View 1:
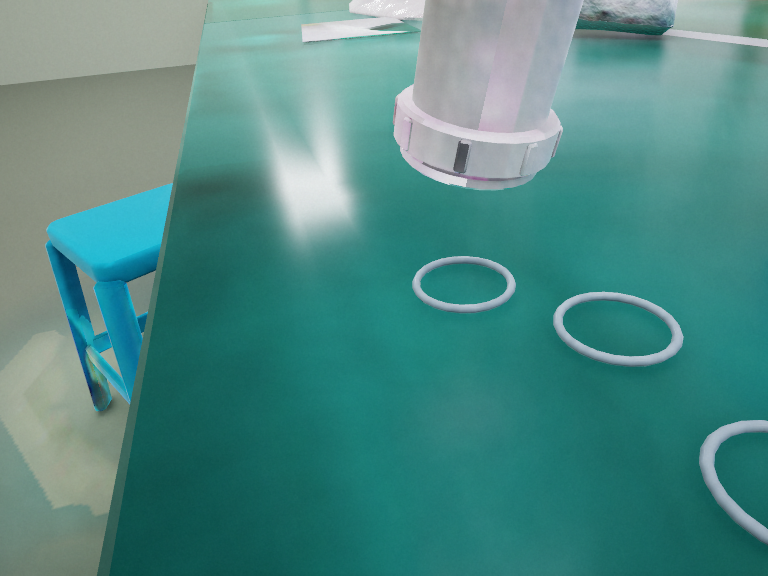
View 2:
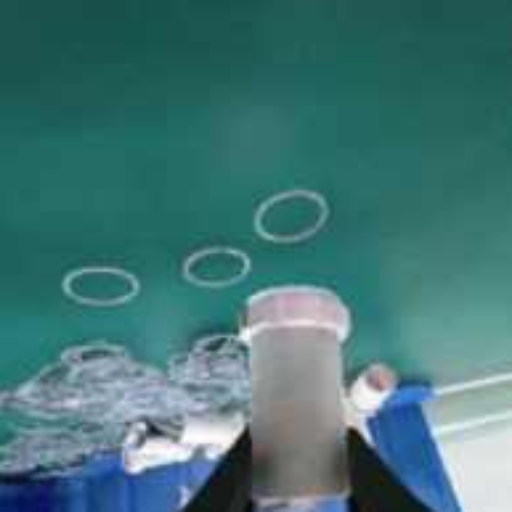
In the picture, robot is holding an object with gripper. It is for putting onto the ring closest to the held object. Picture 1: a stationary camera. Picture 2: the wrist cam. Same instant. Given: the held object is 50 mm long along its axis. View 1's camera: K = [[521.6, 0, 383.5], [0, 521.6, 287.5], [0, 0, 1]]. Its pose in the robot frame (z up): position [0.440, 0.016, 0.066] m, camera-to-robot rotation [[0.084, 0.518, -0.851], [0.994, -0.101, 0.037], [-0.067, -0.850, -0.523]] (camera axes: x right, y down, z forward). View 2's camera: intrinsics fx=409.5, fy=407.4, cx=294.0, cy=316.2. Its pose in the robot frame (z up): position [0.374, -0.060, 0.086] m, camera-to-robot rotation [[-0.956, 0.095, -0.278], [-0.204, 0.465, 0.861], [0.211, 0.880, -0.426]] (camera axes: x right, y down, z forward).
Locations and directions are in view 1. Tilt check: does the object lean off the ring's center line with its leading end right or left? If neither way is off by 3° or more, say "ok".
Left
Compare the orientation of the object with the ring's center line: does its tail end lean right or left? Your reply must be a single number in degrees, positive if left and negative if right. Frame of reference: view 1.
-11
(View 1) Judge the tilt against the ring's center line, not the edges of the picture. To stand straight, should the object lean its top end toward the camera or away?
away
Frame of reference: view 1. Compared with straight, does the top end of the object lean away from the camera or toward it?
toward
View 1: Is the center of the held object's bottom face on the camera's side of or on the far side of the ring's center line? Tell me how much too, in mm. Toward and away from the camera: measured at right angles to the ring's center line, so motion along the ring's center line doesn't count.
Camera's side, 6.5 mm
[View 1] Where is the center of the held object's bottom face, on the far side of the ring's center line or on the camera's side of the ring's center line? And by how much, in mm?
Camera's side, 6.5 mm
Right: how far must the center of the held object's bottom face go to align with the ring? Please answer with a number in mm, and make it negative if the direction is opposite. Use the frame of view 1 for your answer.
-0.5
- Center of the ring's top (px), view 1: [463, 279]
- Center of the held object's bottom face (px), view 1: [467, 158]
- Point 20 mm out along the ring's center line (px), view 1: [464, 200]
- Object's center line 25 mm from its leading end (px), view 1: [498, 17]
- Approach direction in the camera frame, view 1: [0.07, 0.85, 0.52]
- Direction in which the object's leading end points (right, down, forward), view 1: [-0.10, 0.77, 0.62]
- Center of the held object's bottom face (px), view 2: [292, 302]
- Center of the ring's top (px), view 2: [291, 218]
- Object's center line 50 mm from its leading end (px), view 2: [300, 494]
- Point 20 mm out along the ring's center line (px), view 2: [304, 270]
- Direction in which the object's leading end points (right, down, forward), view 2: [-0.04, -0.95, 0.32]
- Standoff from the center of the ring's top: 31.3 mm
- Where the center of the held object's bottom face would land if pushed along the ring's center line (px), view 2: [272, 217]
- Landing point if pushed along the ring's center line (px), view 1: [465, 294]
